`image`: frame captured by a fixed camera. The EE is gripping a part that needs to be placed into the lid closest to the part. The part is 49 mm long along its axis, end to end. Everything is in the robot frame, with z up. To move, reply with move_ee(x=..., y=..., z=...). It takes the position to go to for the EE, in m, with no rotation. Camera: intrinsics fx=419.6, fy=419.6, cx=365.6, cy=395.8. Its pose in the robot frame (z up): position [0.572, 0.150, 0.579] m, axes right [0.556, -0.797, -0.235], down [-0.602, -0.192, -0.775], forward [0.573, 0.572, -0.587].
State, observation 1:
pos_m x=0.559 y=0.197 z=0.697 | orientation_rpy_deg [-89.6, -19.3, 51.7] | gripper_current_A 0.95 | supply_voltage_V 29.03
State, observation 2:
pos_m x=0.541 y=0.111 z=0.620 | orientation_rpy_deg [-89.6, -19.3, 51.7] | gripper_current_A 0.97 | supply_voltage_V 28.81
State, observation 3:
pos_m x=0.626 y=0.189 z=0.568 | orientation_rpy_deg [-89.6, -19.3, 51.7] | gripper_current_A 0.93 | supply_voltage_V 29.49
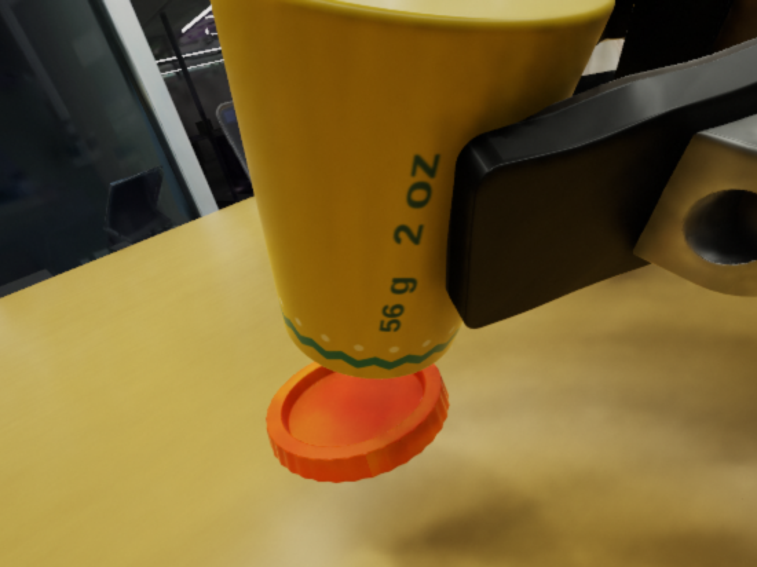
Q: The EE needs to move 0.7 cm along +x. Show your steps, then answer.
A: Now at x=0.626 y=0.189 z=0.568
Move by x=0.007 y=0.000 z=0.000
x: 0.626 + 0.007 = 0.633
y: 0.189 + 0.000 = 0.189
z: 0.568 + 0.000 = 0.568
Answer: move_ee(x=0.633, y=0.189, z=0.568)
